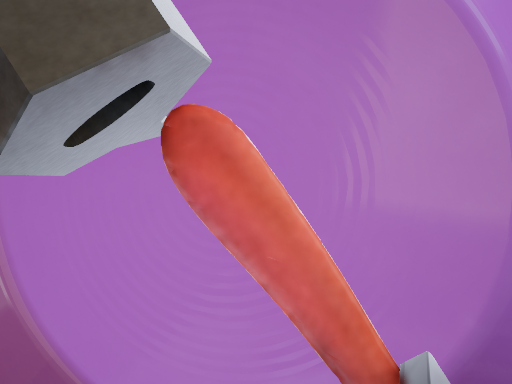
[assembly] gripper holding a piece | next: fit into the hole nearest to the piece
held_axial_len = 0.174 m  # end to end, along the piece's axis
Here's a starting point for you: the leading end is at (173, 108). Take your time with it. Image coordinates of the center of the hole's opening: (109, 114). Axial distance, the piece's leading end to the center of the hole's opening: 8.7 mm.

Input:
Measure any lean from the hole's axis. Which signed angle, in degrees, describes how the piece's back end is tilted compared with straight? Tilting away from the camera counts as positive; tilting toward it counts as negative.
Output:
+5°
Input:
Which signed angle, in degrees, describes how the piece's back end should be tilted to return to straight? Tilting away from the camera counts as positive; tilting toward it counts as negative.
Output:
-5°
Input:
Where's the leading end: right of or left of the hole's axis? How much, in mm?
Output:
12.3 mm right
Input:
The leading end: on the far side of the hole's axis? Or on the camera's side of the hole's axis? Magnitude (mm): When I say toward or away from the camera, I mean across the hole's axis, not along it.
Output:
6.4 mm to the camera's side
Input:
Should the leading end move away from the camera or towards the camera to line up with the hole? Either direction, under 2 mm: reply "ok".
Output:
Away
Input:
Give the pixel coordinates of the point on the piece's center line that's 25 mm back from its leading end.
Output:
(241, 206)
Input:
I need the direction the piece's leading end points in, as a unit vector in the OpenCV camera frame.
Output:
[-0.57, -0.82, -0.01]
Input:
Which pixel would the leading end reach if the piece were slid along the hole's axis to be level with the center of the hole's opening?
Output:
(151, 75)
